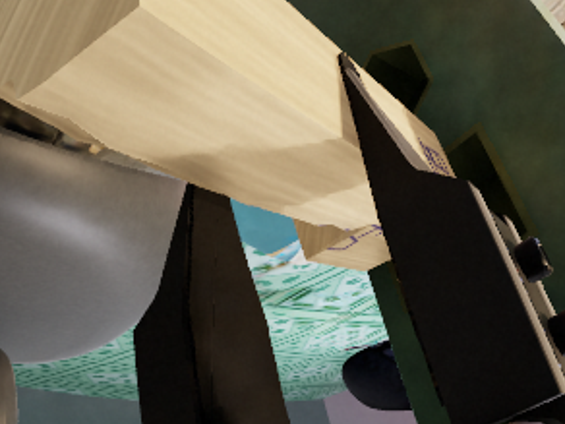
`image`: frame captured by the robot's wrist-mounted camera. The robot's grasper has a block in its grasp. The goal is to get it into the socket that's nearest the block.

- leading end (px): (400, 202)
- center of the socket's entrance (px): (443, 219)
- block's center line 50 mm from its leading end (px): (288, 147)
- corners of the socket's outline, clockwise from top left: (374, 206), (476, 131), (527, 232), (408, 303)
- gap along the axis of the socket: 6.4 mm
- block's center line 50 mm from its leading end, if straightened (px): (234, 153)
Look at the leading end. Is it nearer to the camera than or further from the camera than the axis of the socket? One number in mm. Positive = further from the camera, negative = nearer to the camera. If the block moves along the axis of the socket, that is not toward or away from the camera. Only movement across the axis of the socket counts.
9.3
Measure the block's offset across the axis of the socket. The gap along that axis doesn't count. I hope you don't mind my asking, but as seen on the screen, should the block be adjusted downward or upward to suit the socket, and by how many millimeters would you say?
Downward, 1.5 mm
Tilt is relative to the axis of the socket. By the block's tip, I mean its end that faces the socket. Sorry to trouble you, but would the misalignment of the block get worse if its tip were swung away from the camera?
Yes
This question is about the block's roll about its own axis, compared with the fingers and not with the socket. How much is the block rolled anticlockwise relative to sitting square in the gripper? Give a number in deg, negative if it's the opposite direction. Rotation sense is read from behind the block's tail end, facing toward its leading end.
0
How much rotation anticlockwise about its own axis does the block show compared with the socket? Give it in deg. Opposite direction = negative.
-1
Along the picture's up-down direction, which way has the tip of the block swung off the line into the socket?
Downward
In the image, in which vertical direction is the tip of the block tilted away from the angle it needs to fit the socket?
Down
